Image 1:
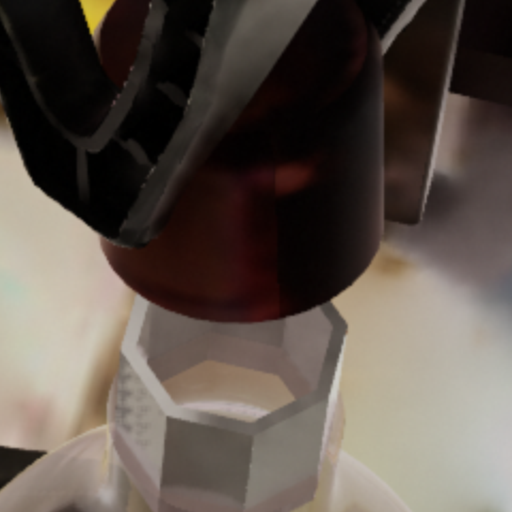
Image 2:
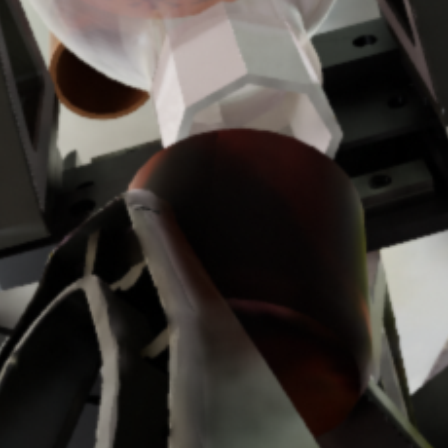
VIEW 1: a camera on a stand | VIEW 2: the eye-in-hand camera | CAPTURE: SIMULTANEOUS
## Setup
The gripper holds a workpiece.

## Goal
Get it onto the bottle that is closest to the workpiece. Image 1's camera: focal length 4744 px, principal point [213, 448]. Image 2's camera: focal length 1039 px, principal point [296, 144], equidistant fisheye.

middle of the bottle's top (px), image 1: [235, 337]
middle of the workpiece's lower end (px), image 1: [240, 219]
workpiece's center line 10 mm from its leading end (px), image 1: [238, 145]
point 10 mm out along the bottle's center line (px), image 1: [241, 283]
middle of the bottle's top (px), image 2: [256, 149]
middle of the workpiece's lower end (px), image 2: [242, 224]
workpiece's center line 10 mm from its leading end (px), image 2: [239, 287]
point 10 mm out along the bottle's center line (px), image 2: [272, 196]
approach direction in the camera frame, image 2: [-0.21, -0.55, 0.81]
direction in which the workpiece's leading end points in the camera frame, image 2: [0.00, -0.61, 0.79]
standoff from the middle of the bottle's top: 14.6 mm
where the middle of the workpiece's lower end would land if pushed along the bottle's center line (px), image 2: [222, 153]
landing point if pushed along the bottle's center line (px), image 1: [231, 300]
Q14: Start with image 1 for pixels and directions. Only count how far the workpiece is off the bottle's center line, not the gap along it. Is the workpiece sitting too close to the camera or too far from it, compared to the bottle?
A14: Too far
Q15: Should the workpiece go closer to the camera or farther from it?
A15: Closer
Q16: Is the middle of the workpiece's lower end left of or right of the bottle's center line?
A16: left
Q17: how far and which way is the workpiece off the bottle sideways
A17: 0.8 mm left
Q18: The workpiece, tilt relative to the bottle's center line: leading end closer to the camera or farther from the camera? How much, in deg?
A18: 11° closer
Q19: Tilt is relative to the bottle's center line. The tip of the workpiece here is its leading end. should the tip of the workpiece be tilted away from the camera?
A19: yes
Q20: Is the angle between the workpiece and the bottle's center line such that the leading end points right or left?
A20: right
